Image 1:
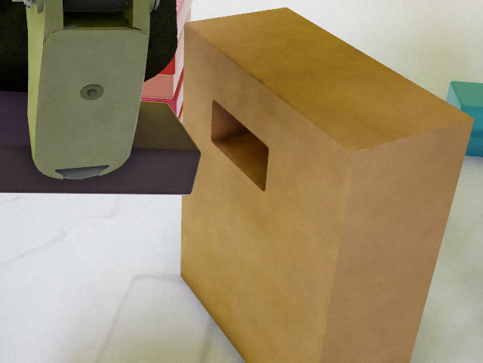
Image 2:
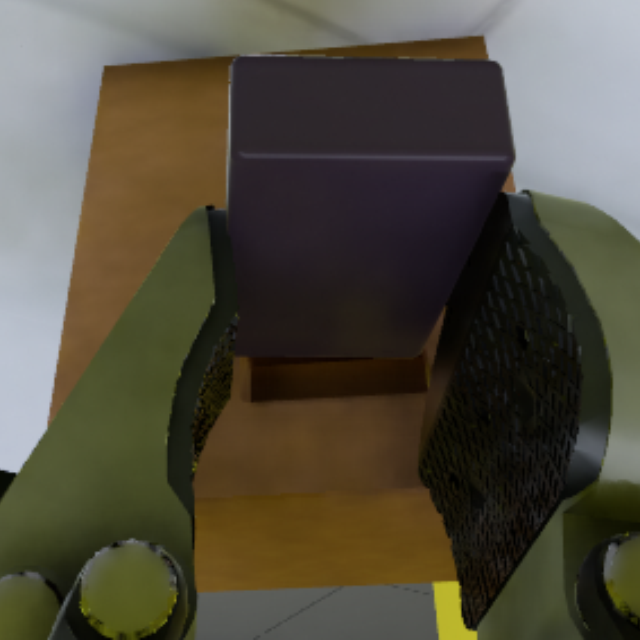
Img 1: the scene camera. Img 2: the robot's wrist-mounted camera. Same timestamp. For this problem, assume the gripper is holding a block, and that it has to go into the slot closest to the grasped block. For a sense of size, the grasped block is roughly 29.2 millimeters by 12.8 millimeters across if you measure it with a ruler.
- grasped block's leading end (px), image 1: (180, 147)
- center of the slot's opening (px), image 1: (237, 144)
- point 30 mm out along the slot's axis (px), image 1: (137, 168)
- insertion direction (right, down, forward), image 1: [0.86, -0.23, 0.45]
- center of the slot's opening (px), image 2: (333, 358)
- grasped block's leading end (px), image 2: (320, 318)
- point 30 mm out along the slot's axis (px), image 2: (318, 248)
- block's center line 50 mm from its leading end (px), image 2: (360, 150)
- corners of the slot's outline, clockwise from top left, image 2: (241, 326), (423, 315), (432, 392), (239, 403)
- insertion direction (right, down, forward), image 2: [0.11, 0.70, 0.71]
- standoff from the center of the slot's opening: 18.0 mm
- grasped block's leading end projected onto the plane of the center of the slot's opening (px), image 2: (329, 379)
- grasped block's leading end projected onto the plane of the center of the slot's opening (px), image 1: (240, 133)

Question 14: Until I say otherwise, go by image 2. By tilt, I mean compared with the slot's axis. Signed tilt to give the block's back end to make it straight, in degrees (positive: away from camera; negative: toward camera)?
+12°

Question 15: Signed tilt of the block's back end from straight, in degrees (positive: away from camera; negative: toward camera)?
-12°

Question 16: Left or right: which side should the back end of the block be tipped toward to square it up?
Left

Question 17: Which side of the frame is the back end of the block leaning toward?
Right

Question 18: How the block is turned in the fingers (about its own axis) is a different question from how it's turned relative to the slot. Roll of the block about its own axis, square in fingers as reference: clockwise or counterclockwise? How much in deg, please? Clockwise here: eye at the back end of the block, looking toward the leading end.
counterclockwise, 2°

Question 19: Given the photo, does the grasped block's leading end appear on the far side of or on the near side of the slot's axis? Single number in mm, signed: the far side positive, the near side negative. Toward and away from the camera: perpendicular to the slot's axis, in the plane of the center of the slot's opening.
-3.8

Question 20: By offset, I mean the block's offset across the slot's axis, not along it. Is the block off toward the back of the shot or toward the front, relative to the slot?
Toward the front

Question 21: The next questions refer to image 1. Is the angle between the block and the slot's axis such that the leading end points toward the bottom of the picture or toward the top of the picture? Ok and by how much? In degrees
down, 15°

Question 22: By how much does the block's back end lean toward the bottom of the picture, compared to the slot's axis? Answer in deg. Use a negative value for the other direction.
-15
